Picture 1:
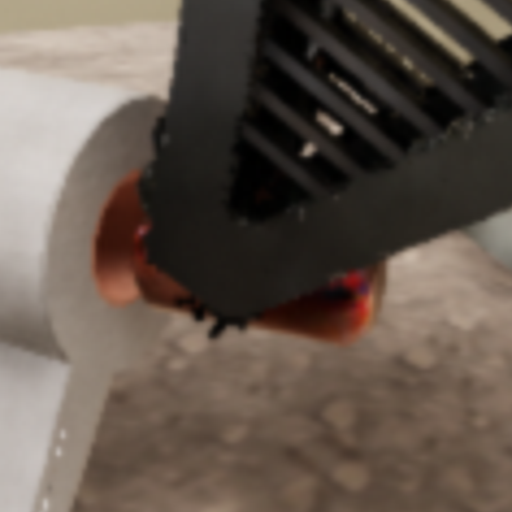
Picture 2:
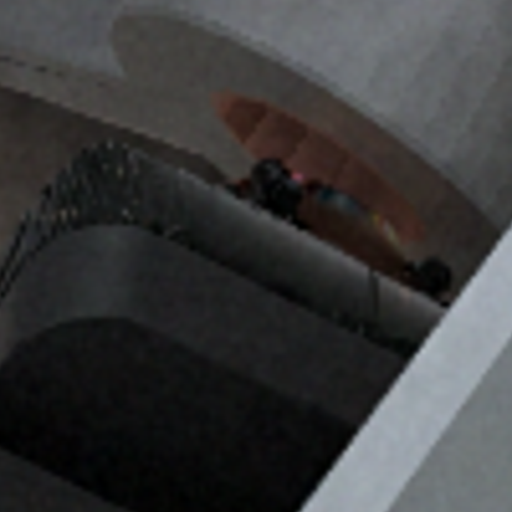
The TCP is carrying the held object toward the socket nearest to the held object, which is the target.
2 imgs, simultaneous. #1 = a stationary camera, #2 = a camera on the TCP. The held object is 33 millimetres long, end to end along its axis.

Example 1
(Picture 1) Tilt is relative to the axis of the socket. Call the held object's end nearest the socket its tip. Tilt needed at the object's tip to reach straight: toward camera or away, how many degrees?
Away, 8°

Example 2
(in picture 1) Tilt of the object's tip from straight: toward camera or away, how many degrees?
Toward, 8°

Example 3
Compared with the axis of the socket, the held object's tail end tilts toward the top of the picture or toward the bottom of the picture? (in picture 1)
Up

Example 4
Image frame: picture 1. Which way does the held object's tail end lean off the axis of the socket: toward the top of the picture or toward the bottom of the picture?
Up

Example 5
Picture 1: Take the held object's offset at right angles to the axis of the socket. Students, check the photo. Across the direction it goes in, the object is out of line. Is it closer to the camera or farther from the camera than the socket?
Farther

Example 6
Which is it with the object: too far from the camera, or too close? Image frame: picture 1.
Too far from the camera, 3.5 mm.
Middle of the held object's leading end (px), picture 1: x=148, y=251
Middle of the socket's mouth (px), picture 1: x=132, y=239
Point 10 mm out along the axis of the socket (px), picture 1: x=195, y=254
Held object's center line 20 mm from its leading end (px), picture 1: x=284, y=277
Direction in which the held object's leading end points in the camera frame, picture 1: [-0.93, -0.20, 0.29]
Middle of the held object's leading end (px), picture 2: x=329, y=201
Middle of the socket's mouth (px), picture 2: x=317, y=168
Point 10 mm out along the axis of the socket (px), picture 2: x=244, y=281
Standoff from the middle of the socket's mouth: 0.9 mm
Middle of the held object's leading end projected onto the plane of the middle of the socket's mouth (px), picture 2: x=335, y=192
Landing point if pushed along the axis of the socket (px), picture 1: x=143, y=249
